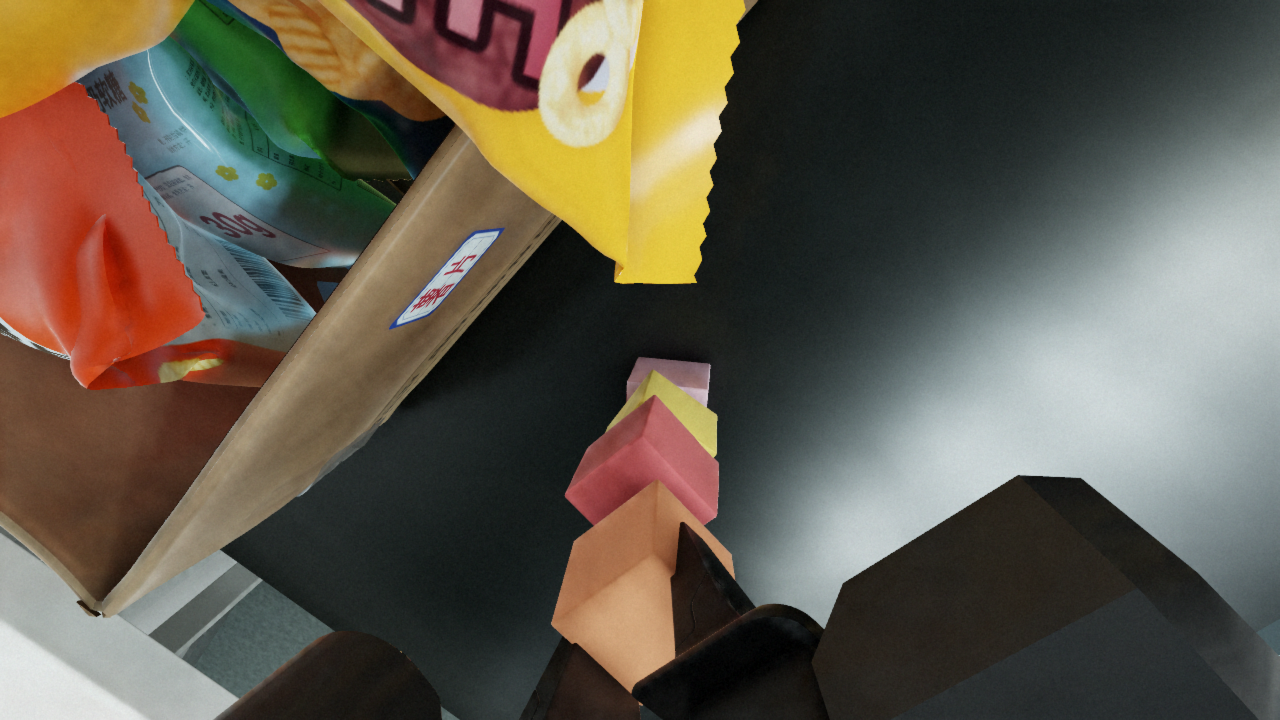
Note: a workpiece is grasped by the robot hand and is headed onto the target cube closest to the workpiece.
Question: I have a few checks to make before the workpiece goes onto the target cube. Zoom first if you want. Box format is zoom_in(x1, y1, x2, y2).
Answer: zoom_in(480, 360, 810, 690)
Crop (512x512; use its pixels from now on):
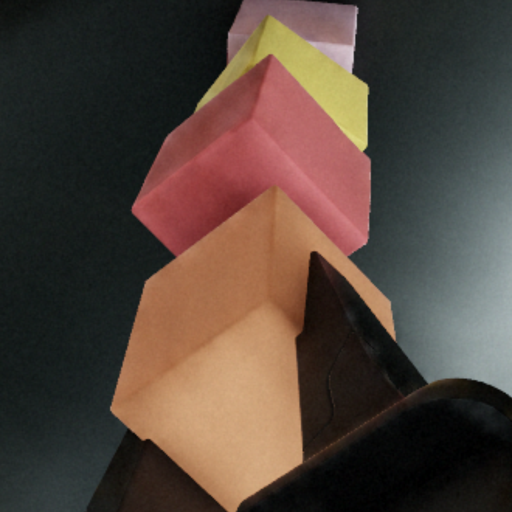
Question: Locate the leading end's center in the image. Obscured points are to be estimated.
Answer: (267, 290)
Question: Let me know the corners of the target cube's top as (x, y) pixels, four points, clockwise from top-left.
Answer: (126, 211), (249, 115), (371, 244), (244, 329)
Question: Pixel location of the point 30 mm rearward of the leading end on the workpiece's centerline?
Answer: (259, 402)
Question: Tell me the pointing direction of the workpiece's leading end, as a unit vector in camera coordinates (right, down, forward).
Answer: [0.06, -0.32, 0.95]
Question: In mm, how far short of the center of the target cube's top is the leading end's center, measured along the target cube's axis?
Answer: 9 mm
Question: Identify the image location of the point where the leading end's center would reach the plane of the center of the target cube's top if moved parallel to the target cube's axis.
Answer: (272, 263)
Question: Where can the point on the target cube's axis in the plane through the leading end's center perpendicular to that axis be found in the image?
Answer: (240, 252)
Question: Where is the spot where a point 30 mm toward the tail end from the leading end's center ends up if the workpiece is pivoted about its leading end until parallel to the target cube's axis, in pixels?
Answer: (245, 401)
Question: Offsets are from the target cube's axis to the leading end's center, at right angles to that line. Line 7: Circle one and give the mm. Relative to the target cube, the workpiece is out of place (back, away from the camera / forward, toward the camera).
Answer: Back, away from the camera, 7 mm
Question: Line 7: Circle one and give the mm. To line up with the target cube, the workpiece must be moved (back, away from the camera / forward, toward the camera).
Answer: Forward, toward the camera, 7 mm
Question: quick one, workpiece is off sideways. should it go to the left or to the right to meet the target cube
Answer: to the left
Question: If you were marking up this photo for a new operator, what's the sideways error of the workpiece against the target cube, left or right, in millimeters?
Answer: Right, 7 mm
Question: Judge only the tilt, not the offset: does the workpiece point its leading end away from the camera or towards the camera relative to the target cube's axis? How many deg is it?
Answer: Away, 1°
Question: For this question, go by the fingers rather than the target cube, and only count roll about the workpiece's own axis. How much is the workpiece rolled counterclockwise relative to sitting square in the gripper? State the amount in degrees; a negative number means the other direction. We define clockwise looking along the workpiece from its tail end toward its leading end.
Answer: 0
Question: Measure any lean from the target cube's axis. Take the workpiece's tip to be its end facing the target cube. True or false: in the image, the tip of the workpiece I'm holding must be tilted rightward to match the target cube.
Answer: True
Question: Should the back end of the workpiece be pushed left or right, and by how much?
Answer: Left, 4°
